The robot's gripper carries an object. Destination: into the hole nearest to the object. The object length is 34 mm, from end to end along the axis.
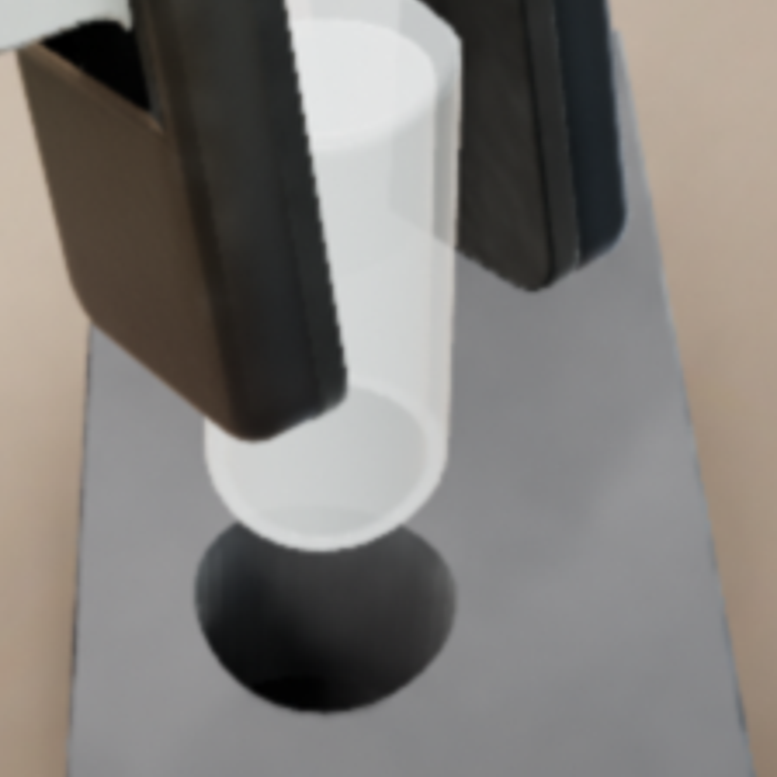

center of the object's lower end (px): (323, 455)
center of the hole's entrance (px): (322, 602)
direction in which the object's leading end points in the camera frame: [0.12, 0.66, 0.74]
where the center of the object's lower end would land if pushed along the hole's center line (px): (319, 546)
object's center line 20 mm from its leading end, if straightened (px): (332, 237)
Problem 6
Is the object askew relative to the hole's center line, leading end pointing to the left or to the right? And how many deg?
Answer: 1.2° right
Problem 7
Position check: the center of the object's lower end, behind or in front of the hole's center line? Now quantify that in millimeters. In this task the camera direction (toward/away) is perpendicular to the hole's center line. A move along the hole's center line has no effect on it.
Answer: 4.8 mm behind
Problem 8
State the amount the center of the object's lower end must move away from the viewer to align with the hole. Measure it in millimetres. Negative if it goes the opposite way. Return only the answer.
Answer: -4.8
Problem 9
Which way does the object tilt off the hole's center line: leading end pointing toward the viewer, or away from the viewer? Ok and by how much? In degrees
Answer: 0.5° away
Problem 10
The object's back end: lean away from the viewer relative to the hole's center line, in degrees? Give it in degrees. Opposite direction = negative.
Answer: -0.5
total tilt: 1.3°
